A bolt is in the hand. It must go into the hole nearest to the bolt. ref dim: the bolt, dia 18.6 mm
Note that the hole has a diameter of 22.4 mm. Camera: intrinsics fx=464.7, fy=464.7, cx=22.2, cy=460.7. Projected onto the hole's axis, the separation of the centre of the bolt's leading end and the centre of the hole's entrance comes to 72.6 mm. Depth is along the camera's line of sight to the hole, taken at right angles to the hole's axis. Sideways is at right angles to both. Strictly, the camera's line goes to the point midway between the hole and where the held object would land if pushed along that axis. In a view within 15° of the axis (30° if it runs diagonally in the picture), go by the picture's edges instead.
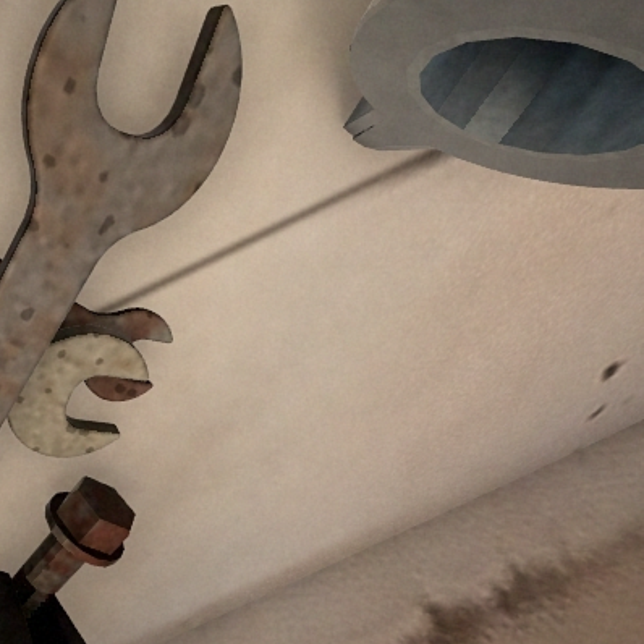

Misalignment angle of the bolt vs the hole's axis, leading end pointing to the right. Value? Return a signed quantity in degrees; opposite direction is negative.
+8

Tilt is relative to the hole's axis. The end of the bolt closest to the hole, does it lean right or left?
It leans right.

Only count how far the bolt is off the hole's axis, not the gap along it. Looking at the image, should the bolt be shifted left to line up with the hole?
No

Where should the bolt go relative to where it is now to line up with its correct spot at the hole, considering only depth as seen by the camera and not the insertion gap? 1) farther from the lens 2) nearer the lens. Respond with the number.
2

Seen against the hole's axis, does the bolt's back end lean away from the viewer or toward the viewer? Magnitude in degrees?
0°
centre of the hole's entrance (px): [529, 102]
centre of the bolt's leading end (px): [107, 502]
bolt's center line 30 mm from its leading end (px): [31, 588]
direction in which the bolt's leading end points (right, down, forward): [0.51, -0.71, -0.48]
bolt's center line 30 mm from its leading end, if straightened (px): [44, 600]
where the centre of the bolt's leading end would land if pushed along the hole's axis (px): [370, 92]
